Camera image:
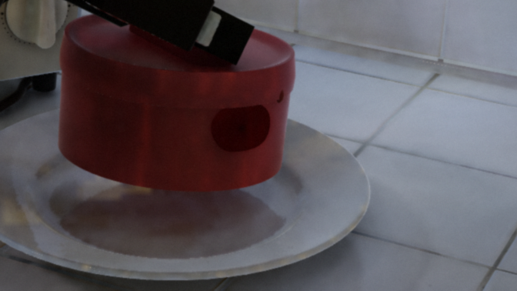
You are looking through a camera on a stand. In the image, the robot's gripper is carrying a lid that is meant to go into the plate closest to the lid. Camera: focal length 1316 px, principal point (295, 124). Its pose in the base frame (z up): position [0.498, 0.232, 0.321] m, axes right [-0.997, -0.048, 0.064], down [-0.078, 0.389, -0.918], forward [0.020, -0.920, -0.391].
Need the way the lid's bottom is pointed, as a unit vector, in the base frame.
[0.05, 0.10, -0.99]
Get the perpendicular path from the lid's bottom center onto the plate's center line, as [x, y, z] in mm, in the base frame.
[0.3, 13.5, 0.0]
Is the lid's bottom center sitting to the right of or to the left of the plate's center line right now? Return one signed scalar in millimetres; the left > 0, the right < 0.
-2.0
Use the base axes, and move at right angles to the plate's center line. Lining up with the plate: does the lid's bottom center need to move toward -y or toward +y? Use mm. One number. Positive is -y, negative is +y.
-13.5
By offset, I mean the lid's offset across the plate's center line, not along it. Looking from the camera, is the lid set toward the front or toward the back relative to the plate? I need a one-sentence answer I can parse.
It is set toward the back.
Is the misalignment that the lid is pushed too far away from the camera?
Yes
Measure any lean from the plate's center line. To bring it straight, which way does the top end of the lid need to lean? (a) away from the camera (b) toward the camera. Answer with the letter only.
b
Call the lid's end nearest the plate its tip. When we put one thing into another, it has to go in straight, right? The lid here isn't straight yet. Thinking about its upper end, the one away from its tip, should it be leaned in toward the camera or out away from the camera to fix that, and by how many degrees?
In toward the camera, 5 degrees.
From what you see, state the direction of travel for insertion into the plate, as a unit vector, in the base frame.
[0.00, 0.00, -1.00]
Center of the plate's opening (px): (166, 174)
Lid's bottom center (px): (171, 151)
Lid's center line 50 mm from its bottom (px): (179, 60)
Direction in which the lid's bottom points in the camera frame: [-0.12, 0.95, 0.30]
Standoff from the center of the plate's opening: 7.4 mm
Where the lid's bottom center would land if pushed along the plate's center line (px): (170, 163)
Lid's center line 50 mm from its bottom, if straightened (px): (173, 62)
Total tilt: 6°
